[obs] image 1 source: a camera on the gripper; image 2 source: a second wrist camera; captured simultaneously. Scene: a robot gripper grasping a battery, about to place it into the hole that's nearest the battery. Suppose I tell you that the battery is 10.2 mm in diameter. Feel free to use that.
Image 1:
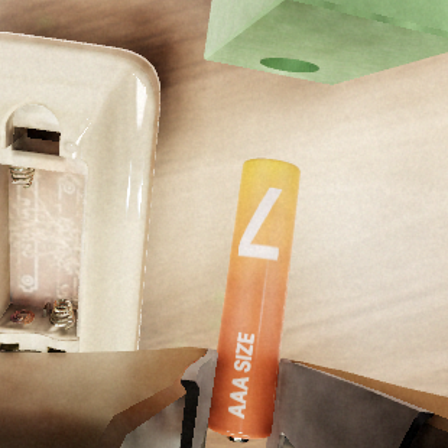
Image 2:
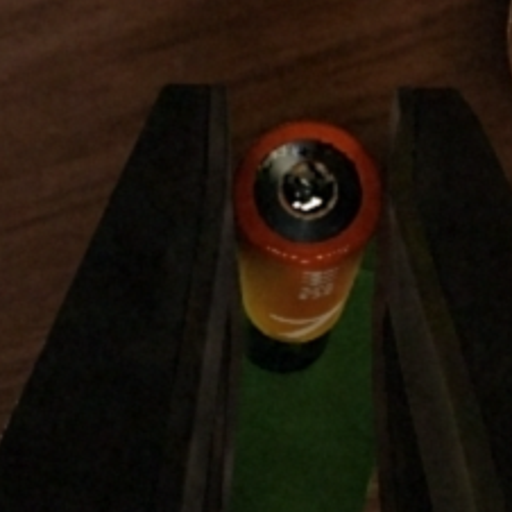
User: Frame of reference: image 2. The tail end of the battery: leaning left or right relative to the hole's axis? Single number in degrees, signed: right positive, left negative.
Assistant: 1

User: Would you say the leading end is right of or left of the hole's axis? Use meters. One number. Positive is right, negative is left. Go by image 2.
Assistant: 0.0010

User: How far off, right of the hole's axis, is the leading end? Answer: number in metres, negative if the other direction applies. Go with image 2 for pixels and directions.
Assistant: 0.0010

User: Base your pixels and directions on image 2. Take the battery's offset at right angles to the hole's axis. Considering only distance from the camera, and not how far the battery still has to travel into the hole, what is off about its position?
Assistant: It is too close to the camera

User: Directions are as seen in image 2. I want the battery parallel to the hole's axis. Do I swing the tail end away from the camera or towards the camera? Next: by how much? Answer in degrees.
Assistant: 12 deg away

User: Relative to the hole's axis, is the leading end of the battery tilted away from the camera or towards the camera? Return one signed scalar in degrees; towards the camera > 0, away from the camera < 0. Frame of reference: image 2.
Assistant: -12
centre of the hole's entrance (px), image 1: [289, 65]
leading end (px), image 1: [272, 165]
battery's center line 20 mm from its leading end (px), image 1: [257, 281]
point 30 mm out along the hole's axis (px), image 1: [267, 230]
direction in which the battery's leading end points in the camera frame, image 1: [0.13, -0.96, 0.24]
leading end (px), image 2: [293, 292]
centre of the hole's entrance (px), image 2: [282, 326]
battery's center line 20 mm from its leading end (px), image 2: [298, 254]
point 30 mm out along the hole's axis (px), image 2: [284, 218]
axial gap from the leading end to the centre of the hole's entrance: 0.0184 m
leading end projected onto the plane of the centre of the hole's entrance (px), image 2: [290, 351]
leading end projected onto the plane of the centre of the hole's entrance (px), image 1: [286, 61]
